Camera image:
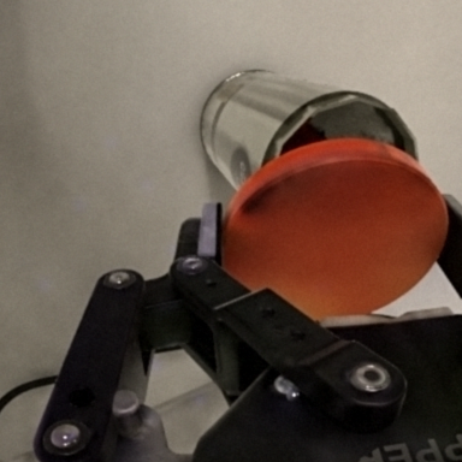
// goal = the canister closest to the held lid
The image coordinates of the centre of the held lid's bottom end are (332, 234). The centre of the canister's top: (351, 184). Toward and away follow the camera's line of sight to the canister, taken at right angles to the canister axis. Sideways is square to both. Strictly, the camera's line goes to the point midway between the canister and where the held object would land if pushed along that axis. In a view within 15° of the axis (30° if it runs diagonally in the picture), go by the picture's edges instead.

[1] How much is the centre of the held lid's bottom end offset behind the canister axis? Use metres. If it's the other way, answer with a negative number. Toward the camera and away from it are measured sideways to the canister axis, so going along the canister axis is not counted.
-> -0.0108

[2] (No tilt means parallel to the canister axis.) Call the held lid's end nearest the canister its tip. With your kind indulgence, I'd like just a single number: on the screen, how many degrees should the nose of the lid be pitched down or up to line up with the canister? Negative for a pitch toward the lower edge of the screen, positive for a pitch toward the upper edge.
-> -23°

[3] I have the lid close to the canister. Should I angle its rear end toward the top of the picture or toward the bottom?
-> Top

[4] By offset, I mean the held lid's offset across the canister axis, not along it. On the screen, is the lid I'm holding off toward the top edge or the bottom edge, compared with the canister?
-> bottom

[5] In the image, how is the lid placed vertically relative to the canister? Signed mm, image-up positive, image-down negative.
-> -18.7 mm

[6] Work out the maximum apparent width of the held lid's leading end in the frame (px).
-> 220

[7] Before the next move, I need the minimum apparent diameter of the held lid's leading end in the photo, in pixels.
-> 158

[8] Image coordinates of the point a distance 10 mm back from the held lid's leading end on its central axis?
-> (338, 254)

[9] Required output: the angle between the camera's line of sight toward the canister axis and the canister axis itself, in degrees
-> 34

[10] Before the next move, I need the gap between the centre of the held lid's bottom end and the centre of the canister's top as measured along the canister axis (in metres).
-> 0.0245

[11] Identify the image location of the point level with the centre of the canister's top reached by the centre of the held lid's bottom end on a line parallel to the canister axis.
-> (305, 209)

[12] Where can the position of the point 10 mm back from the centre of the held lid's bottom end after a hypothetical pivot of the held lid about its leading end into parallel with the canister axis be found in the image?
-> (346, 245)
